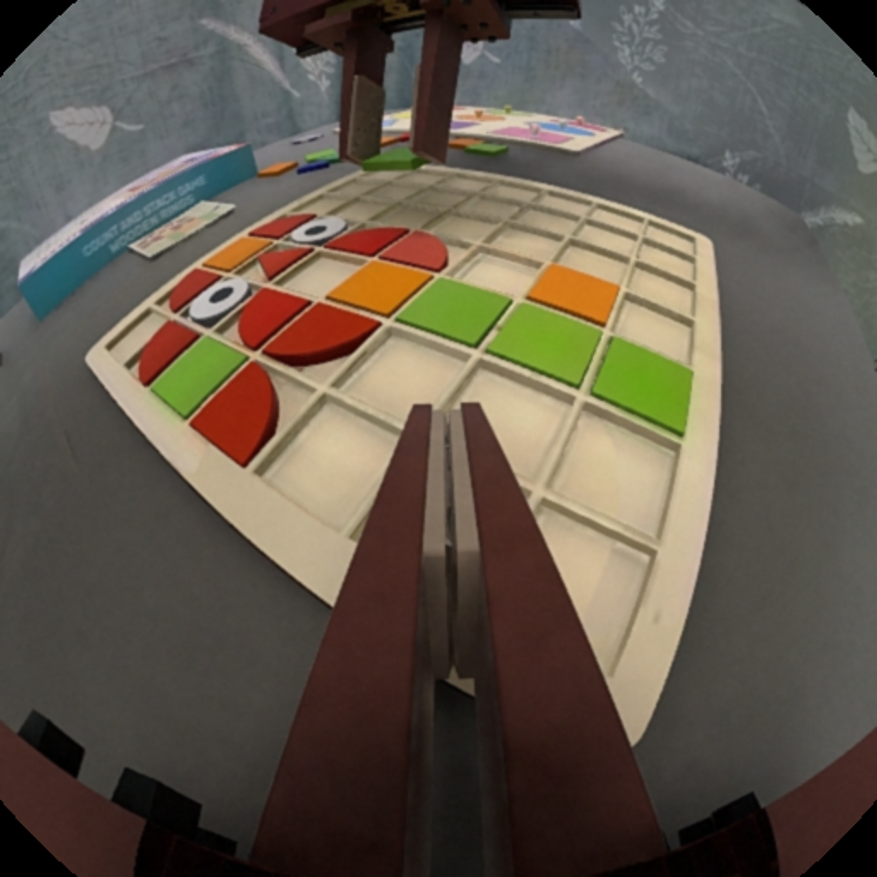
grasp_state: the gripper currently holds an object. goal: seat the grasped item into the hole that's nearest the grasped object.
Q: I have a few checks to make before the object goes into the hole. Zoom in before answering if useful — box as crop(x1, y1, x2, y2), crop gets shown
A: crop(310, 100, 490, 280)
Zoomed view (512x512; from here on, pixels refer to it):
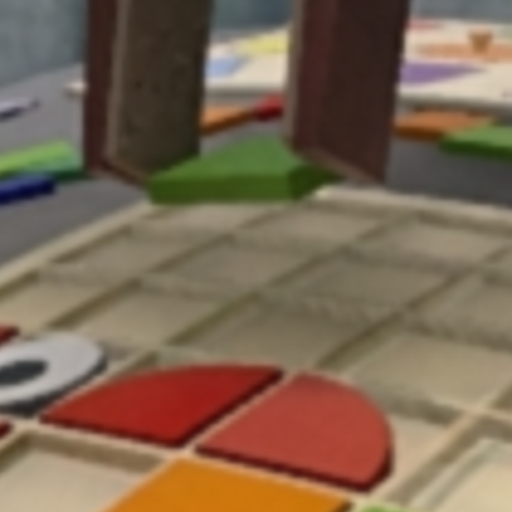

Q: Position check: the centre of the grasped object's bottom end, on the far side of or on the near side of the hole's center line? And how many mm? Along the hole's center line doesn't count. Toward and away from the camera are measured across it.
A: Hard to tell from this view: somewhere between 7.0 mm to the near side and 3.0 mm to the far side. A closer look or another angle would help.

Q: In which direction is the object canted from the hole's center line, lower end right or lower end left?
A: Right

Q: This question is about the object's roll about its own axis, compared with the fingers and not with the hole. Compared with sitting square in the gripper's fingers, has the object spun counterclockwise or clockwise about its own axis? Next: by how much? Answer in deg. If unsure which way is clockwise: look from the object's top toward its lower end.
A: Clockwise, 9 degrees

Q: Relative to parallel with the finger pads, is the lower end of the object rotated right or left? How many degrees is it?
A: Can't tell exactly from this view: somewhere between 6 degrees left and 36 degrees right. I'd look again from closer, or from another side.

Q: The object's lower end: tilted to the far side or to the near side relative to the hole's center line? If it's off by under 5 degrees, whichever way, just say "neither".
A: neither
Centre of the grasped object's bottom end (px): (269,180)
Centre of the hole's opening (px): (281,324)
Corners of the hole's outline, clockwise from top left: (165,344), (263,289), (395,309), (302,367)
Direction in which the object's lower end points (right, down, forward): [0.11, 0.60, 0.79]
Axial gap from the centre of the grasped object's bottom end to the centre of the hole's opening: 25.1 mm
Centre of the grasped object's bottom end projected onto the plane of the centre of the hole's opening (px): (282,324)
